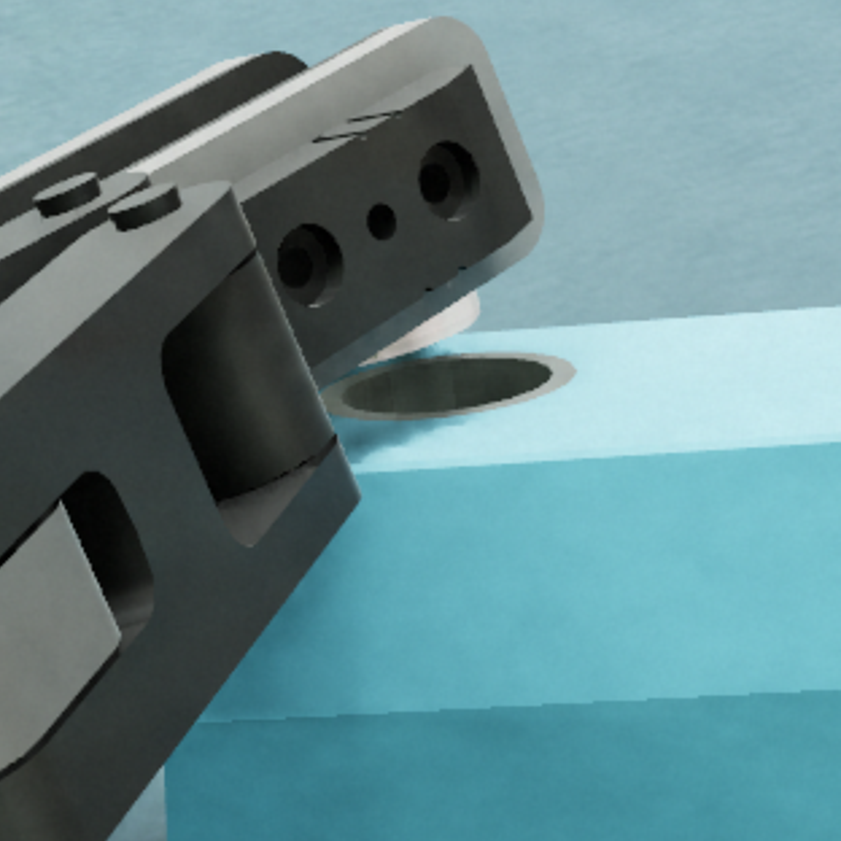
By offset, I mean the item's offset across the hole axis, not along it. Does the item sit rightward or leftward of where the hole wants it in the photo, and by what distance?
Leftward, 4.7 mm
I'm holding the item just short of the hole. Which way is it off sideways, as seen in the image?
Left.
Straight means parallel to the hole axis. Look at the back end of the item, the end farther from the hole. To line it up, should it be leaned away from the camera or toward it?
Toward it
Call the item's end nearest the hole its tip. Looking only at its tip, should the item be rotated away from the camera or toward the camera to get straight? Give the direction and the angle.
Away from the camera, 3°
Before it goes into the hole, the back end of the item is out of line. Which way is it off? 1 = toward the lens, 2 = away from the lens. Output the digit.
2
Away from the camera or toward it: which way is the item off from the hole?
away
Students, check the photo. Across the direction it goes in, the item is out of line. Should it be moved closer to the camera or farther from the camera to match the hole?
Closer
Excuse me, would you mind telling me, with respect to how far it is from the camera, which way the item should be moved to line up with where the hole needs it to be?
Nearer the camera
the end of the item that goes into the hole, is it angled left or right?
right
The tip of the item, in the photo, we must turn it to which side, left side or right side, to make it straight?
left
